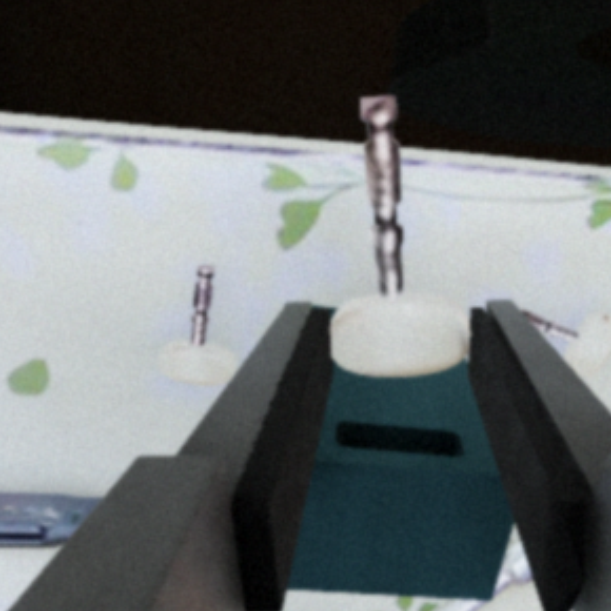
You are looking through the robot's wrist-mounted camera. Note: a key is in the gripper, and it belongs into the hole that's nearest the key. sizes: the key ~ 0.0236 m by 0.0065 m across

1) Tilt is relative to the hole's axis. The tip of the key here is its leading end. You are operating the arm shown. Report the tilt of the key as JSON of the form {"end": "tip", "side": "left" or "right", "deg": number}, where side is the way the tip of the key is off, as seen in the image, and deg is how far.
{"end": "tip", "side": "right", "deg": 12}

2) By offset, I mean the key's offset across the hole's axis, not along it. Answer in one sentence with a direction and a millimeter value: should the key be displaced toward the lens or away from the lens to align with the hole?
It should be displaced 8 mm away from the lens.

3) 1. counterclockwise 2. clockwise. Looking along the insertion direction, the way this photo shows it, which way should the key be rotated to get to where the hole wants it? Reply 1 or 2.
1

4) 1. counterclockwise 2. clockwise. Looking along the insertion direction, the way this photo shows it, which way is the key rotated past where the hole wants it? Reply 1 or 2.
2

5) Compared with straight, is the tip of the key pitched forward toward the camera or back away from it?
The tip is pitched back away from the camera.

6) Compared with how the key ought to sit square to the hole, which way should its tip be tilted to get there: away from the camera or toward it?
Toward it

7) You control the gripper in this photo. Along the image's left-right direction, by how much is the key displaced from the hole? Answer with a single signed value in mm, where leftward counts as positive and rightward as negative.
+2 mm
